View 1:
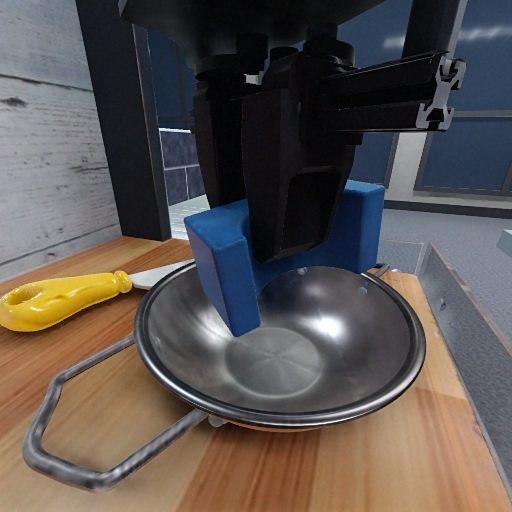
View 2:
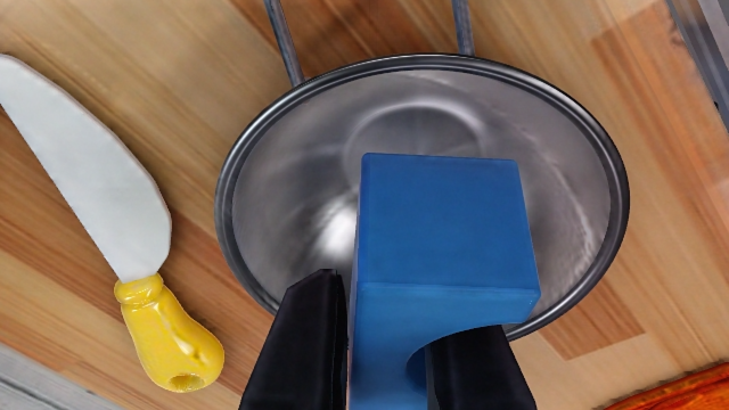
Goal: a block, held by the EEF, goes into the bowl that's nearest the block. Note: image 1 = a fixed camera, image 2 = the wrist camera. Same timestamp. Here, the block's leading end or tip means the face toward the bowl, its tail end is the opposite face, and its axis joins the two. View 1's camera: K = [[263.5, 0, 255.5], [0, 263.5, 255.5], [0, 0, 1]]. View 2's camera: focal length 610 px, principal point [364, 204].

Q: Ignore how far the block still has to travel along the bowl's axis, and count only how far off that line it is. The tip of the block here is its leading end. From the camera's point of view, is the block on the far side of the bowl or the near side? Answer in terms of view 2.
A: The near side
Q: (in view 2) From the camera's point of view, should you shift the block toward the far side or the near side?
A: The far side
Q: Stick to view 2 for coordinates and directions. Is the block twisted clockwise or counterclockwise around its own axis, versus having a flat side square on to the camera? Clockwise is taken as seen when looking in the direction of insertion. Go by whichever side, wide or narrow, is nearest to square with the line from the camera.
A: Clockwise
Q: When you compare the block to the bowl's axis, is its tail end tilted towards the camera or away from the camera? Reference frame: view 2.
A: Away
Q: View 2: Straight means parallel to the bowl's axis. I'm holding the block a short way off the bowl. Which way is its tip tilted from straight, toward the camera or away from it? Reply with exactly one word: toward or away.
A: toward
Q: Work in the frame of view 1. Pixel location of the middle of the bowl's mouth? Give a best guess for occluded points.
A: [276, 296]
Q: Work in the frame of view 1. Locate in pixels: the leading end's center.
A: [289, 279]
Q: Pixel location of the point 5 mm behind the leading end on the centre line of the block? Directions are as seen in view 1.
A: [288, 267]
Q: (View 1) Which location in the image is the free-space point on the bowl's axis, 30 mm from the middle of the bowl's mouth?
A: [280, 218]
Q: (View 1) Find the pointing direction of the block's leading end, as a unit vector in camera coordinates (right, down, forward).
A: [0.14, 0.86, 0.49]
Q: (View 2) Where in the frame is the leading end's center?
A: [421, 241]
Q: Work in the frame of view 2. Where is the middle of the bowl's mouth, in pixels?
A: [418, 239]
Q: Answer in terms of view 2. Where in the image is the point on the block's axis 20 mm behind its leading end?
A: [425, 321]
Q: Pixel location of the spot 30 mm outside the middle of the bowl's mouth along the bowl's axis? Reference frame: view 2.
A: [423, 344]
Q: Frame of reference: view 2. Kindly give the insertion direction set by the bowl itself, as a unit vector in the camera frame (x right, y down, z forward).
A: [0.03, -0.67, 0.74]
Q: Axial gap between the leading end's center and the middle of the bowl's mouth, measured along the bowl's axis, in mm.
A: 6.1 mm
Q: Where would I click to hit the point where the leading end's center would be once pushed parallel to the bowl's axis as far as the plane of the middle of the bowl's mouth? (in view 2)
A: [420, 222]
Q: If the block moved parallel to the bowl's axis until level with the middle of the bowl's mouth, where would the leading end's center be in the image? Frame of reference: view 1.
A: [288, 293]
